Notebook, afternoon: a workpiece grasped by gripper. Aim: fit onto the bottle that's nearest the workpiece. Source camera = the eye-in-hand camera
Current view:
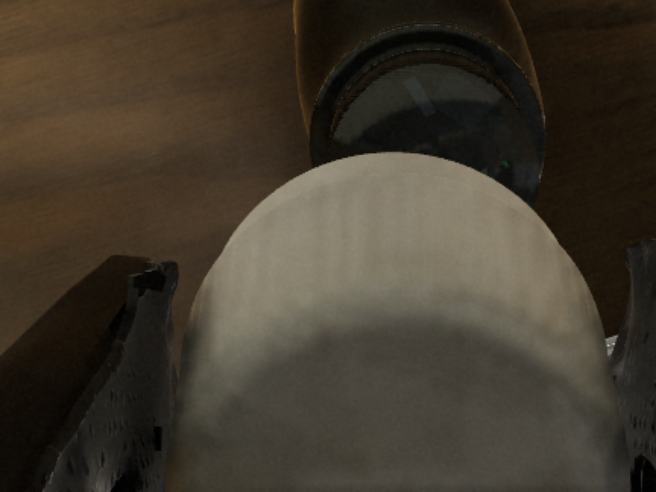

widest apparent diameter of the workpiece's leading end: 374 px
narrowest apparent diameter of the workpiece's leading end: 337 px
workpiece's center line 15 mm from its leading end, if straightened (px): [395, 415]
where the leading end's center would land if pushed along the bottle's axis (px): [386, 161]
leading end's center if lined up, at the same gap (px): [458, 345]

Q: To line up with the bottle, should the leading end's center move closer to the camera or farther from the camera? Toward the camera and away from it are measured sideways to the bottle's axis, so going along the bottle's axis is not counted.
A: farther

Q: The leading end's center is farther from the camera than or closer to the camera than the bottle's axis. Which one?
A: closer
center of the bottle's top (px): [432, 175]
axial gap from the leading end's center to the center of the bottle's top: 46.3 mm
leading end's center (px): [392, 324]
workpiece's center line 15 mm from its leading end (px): [397, 443]

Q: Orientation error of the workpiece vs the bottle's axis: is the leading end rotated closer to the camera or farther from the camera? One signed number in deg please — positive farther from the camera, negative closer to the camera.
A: -8

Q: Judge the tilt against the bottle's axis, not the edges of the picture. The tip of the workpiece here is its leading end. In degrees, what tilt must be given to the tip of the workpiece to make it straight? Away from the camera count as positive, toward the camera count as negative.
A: +8°
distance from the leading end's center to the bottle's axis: 5.4 mm
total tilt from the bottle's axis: 8°
